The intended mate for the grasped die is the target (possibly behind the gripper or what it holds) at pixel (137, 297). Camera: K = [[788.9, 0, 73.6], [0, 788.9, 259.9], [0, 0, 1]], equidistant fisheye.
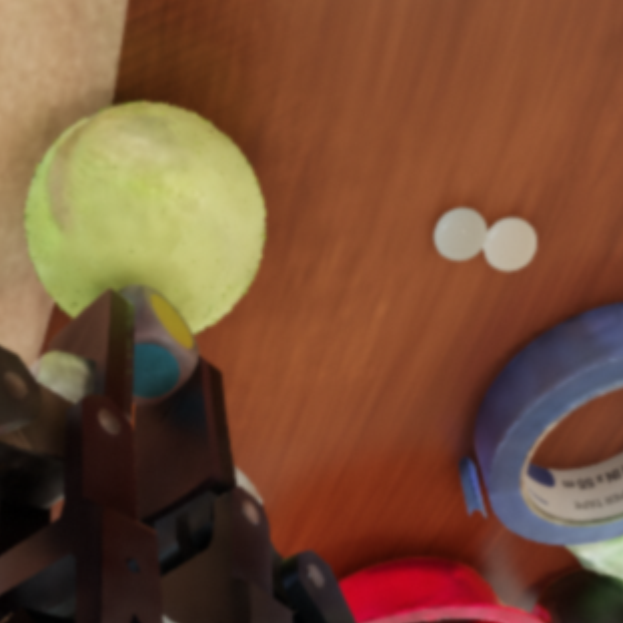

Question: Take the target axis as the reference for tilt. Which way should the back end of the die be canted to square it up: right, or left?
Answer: It should be canted left.
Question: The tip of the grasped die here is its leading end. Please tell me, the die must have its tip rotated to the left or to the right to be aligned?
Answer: To the right.
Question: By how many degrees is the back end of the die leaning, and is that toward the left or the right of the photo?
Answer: 5.3°, toward the right.
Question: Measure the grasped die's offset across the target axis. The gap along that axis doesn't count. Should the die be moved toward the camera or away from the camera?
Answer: toward the camera
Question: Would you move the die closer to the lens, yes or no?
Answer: Yes
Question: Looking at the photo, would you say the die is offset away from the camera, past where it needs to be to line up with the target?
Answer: Yes
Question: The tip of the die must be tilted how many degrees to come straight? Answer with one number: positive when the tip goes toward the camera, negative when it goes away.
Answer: +5.6°
